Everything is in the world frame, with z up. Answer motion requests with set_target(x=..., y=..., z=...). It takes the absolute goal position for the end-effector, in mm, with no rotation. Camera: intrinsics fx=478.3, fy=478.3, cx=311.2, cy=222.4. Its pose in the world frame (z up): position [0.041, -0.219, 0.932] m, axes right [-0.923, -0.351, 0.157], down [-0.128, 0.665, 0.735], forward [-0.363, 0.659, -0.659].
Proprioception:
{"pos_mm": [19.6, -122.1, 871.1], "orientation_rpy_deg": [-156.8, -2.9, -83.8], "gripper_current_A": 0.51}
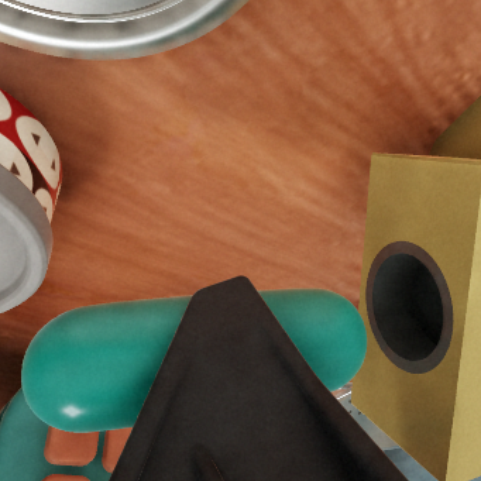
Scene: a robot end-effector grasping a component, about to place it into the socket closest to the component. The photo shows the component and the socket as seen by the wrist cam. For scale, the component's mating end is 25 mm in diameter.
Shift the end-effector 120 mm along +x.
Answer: set_target(x=139.6, y=-122.1, z=871.1)
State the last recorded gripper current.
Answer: 0.51 A
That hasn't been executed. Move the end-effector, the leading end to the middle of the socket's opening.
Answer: set_target(x=5.5, y=-124.1, z=863.2)
